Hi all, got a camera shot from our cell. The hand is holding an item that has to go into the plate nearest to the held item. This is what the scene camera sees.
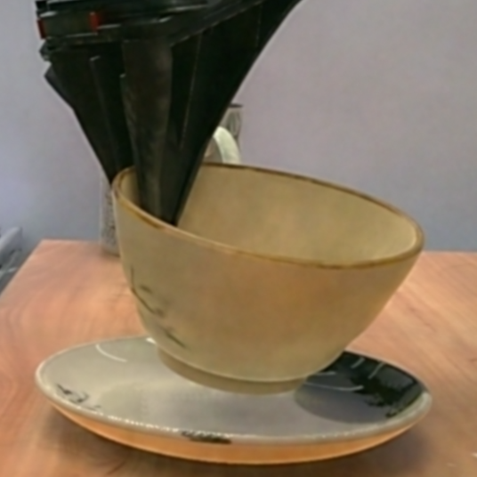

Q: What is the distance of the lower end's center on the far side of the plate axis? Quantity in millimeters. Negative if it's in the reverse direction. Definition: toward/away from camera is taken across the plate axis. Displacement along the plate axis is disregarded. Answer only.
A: -1.5
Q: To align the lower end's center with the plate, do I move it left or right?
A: Left
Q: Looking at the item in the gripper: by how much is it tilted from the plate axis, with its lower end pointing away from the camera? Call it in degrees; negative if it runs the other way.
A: +8
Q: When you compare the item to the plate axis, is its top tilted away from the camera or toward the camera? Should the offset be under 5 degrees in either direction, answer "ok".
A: Toward
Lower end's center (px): (230,361)
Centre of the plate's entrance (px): (226,379)
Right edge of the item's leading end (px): (306,375)
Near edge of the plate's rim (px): (222,438)
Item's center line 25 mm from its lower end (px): (243,302)
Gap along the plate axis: 7.6 mm
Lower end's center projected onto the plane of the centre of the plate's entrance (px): (228,380)
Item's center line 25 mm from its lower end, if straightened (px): (234,298)
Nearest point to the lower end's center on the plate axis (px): (228,360)
